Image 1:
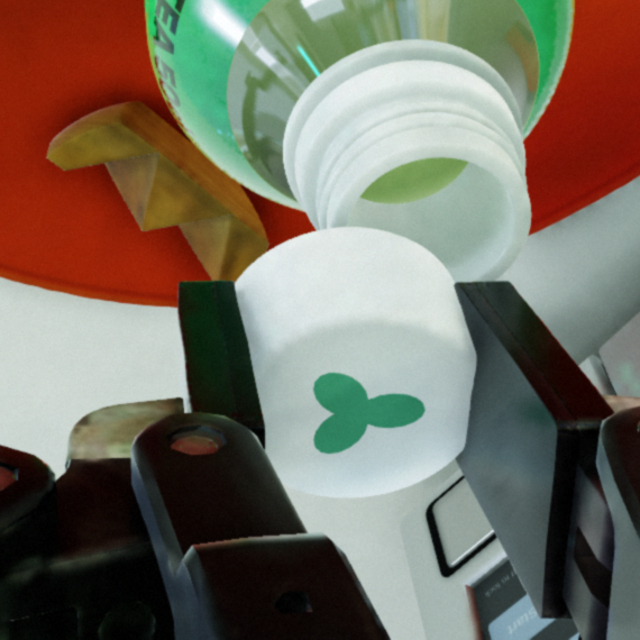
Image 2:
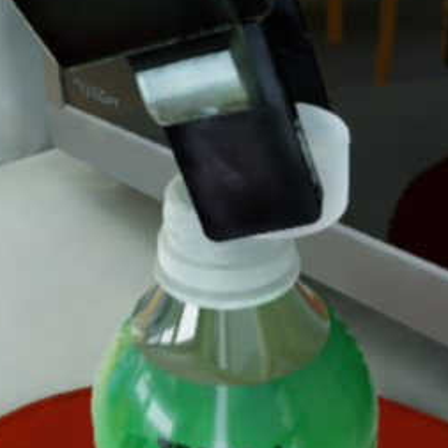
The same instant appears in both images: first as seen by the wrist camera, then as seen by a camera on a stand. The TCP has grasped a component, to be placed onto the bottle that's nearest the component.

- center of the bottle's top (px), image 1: (430, 229)
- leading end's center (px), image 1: (339, 319)
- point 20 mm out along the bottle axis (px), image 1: (467, 335)
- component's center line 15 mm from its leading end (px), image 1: (358, 404)
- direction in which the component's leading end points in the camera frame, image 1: [-0.02, -0.51, 0.86]
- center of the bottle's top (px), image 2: (223, 188)
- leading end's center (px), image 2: (269, 201)
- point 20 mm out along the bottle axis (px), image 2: (219, 103)
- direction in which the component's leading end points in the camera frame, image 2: [0.06, 0.92, 0.39]
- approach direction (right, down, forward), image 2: [0.07, 0.92, 0.39]
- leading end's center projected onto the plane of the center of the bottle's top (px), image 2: (269, 217)
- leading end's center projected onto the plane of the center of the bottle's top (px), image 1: (334, 300)

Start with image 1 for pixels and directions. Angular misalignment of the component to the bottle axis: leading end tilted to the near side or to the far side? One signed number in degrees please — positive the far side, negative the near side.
-1.0

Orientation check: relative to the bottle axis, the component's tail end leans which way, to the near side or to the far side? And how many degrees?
far side, 1.0°

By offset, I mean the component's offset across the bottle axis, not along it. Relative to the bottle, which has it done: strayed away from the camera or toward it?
away

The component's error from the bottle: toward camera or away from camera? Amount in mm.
Away from camera, 7.3 mm.

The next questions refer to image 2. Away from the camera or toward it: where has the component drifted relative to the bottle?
Toward it

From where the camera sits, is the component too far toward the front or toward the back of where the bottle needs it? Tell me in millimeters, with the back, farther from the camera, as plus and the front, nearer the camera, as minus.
-12.8 mm
